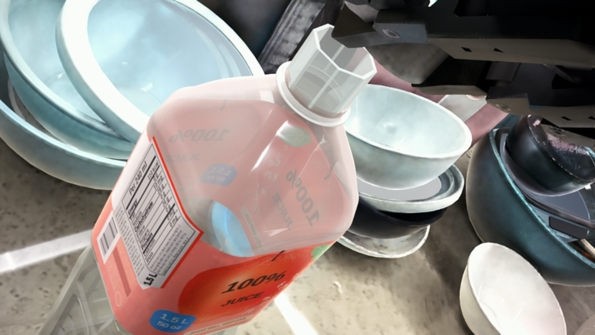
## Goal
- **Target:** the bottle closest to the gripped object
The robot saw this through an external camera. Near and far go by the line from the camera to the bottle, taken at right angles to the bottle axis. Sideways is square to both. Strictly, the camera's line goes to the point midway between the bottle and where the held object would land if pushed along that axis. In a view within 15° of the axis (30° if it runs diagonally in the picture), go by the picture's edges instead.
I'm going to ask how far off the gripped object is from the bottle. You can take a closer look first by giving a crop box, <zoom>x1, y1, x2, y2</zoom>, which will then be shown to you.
<zoom>270, 0, 490, 220</zoom>
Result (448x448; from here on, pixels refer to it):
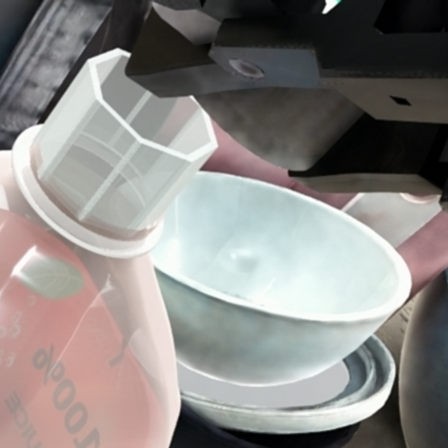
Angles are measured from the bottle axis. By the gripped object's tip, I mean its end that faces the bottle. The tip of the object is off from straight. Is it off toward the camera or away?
toward
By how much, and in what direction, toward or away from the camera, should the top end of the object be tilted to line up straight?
3° toward the camera
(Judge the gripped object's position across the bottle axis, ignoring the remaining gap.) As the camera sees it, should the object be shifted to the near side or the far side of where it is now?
the near side
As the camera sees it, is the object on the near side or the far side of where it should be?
the far side
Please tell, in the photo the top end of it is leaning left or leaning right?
right
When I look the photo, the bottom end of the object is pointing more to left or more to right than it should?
left
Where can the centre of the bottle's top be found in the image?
(154,102)
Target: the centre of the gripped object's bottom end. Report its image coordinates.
(245,101)
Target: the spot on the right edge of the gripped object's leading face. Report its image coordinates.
(313,164)
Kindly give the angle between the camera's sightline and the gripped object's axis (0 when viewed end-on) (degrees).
69
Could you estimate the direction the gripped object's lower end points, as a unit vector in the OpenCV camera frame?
[-0.56, 0.58, 0.59]
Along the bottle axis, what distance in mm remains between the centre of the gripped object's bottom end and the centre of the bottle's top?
7.0 mm
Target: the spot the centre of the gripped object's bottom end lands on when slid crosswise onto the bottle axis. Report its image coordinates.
(177,73)
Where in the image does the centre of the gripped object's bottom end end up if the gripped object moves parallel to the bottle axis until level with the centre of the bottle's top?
(221,130)
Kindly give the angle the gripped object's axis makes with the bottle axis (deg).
5
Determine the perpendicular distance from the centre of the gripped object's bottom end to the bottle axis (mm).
14.6
